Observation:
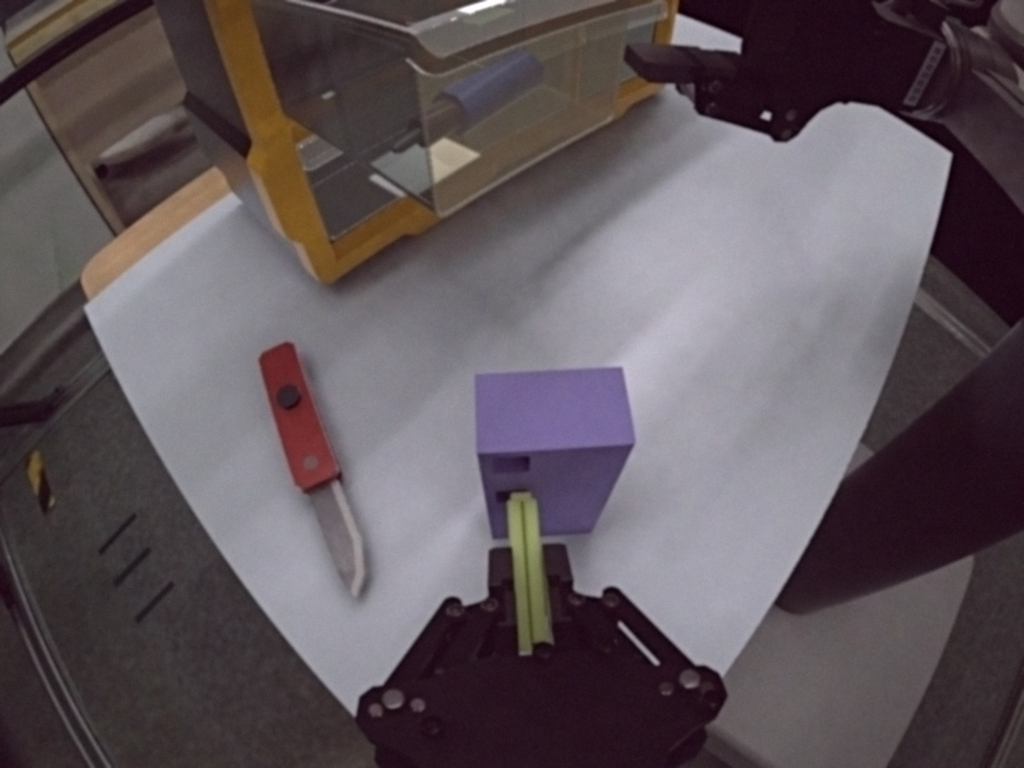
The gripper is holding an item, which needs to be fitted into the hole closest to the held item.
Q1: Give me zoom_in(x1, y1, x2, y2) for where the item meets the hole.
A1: zoom_in(390, 450, 600, 660)
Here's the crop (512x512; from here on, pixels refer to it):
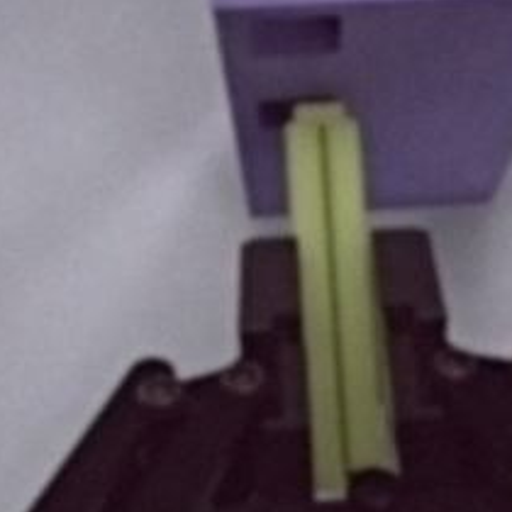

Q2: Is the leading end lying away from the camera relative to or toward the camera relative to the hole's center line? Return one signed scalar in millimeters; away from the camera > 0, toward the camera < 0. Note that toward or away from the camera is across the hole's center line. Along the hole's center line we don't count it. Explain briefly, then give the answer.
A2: Leading end at (318, 111), hole at (297, 113)
Gap along the axis ≈ 2.3 mm
Pushed straight in, it lands at (317, 97)
Its miss has a component of 14.5 px toward the camera
Scale that way ≈ 2.17 px/mm
Offset = 14.5 / 2.17 = 6.7 mm
So: -6.7

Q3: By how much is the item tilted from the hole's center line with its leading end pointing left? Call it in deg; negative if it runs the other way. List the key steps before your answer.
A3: Leading end at (318, 111)
50 mm back along its center line: (341, 452)
If it were straight, that would be at (340, 451)
The difference has a component of 1.1 px right
At about 7.37 px/mm, that's 1.1 / 7.37 = 0.1 mm
Its tail end leans asin(0.1 / 50) = 0° that way
So: 0

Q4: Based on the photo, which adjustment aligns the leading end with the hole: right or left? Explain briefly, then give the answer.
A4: Leading end at (318, 111), hole at (297, 113)
Gap along the axis ≈ 2.3 mm
Pushed straight in, it lands at (317, 97)
Its miss has a component of 21.3 px right
Scale that way ≈ 6.66 px/mm
Offset = 21.3 / 6.66 = 3.2 mm
So: left

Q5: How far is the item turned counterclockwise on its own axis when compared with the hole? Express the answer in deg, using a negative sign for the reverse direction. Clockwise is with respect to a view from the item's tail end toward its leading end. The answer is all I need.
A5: 0

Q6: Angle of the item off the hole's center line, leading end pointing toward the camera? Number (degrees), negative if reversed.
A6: 1
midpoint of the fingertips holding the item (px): (333, 255)
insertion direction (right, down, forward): [-0.05, -0.86, 0.51]
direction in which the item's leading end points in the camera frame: [-0.06, -0.87, 0.50]
